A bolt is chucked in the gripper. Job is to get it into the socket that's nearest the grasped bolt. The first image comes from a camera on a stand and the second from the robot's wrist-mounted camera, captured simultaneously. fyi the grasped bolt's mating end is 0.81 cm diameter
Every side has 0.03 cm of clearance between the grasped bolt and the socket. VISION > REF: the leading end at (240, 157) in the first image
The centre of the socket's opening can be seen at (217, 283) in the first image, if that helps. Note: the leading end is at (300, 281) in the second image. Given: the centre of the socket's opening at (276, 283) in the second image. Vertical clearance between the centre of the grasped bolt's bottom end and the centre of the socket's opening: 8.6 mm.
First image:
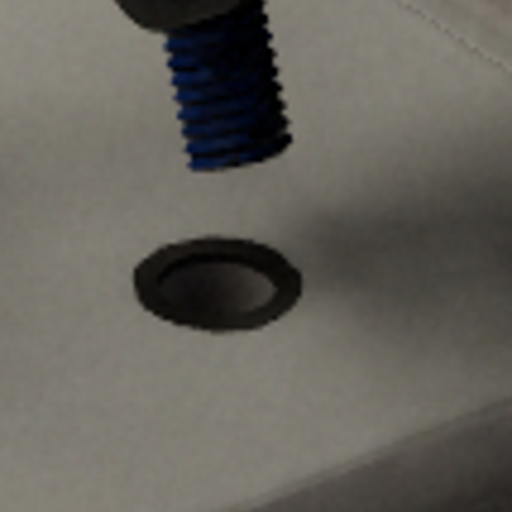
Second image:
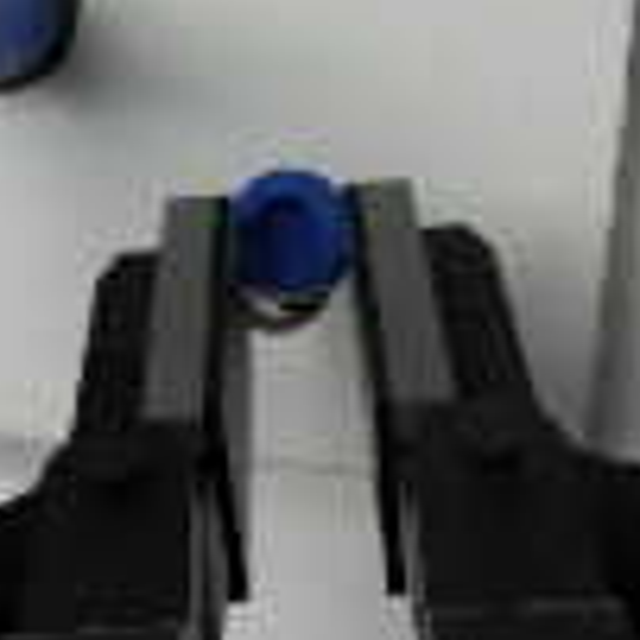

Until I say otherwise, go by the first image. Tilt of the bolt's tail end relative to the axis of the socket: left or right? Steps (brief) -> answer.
Leading end at (240, 157)
10 mm back along its center line: (214, 25)
If it were straight, that would be at (242, 37)
The difference has a component of 28.3 px left
At about 13.74 px/mm, that's 28.3 / 13.74 = 2.1 mm
Its tail end leans asin(2.1 / 10) = 12° that way, so its leading end points right
Answer: left
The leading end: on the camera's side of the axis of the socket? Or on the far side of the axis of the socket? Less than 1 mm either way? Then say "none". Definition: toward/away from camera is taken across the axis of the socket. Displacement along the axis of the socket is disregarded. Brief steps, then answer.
The first image: leading end at (240, 157), socket at (217, 283)
The second image: leading end at (300, 281), socket at (276, 283)
Let g be the gap along the axis, d the offset away from the first image's camera, and s the offset to the right in the first image
s ≈ 1.6 mm
In the first image it looks 9.3 mm out along the axis: 0.84 g + 0.54 d = 9.3
In the second image it looks -1.4 mm out along the axis: 0.23 g - 0.95 d + 0.21 s = -1.4
Solving: g = 8.6 mm, d = 3.9 mm
Answer: far side
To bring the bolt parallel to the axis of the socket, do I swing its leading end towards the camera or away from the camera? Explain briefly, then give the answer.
If it were straight, the bolt would be seen about 60° from end-on
It's seen about 79° from end-on
Its tail end leans 79 - 60 = 19° away from the camera, so its leading end points towards the camera
Answer: away
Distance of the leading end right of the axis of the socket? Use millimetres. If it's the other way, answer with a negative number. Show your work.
Leading end at (240, 157), socket at (217, 283)
Gap along the axis ≈ 8.6 mm
Pushed straight in, it lands at (239, 255)
Its miss has a component of 21.5 px right
Scale that way ≈ 13.38 px/mm
Offset = 21.5 / 13.38 = 1.6 mm
Answer: +1.6
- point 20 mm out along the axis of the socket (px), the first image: (220, 45)
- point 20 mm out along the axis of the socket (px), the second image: (258, 320)
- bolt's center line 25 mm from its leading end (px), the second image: (290, 236)
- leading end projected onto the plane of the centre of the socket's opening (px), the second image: (306, 267)
